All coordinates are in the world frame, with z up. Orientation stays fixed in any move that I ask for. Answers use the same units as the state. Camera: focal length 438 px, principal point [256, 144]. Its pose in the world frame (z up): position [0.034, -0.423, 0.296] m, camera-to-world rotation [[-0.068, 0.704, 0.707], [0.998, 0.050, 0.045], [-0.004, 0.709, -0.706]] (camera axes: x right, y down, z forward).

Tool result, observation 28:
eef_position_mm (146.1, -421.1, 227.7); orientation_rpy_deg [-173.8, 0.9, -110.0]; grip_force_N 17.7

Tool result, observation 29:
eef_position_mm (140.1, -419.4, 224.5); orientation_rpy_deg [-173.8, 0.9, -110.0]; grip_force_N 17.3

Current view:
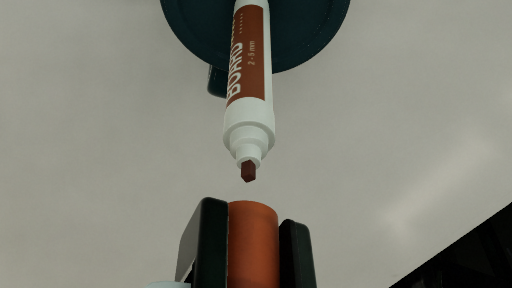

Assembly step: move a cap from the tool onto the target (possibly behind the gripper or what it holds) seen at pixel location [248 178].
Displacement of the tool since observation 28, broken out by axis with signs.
(-6.0, 1.7, -3.2)
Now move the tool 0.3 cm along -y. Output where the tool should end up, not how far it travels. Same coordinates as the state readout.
(140.1, -422.4, 224.5)
